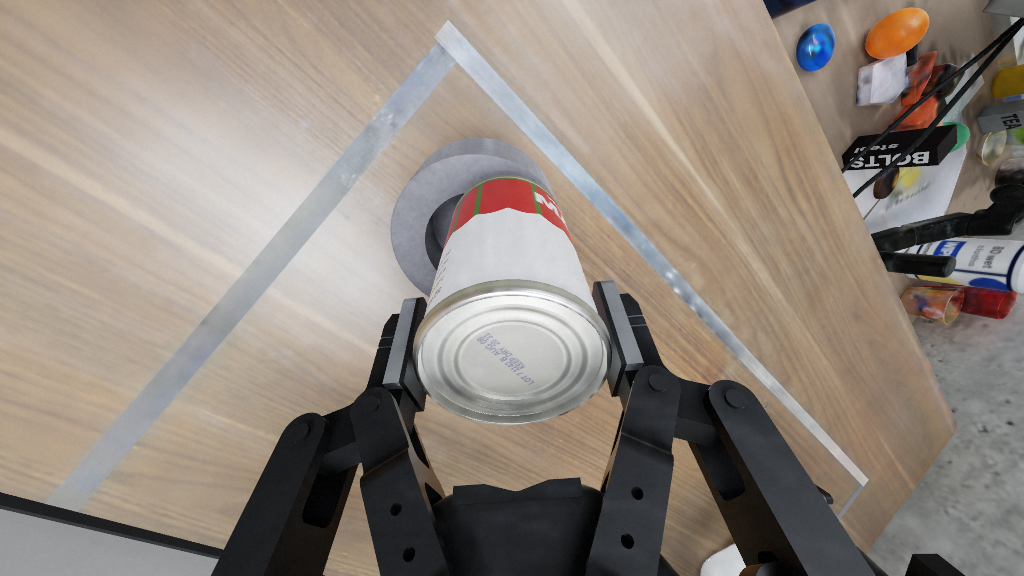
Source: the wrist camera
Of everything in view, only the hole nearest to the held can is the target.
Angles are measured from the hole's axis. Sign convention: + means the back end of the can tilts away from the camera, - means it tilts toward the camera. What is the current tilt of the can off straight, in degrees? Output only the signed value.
+2

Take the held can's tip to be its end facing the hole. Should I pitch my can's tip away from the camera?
Yes.

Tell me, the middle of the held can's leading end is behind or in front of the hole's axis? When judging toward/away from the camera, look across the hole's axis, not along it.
In front

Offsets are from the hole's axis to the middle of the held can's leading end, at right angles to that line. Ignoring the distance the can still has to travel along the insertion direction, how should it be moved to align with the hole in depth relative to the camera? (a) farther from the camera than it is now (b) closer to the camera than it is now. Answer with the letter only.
a

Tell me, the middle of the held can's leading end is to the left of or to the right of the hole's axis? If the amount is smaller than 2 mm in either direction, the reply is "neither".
Right

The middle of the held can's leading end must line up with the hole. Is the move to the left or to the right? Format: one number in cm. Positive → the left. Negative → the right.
+1.73

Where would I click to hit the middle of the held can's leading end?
(508, 232)

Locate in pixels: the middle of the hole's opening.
(479, 245)

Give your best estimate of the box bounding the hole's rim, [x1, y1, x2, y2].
[425, 192, 532, 289]

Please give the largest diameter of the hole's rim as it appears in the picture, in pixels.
108 px

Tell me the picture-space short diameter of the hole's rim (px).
97 px

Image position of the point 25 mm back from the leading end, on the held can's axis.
(508, 253)

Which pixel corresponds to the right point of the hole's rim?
(533, 247)

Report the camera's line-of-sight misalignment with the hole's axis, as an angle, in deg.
27°

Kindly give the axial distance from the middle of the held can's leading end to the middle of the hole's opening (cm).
0.97 cm

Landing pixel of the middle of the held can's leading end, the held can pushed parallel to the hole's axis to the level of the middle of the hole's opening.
(507, 225)
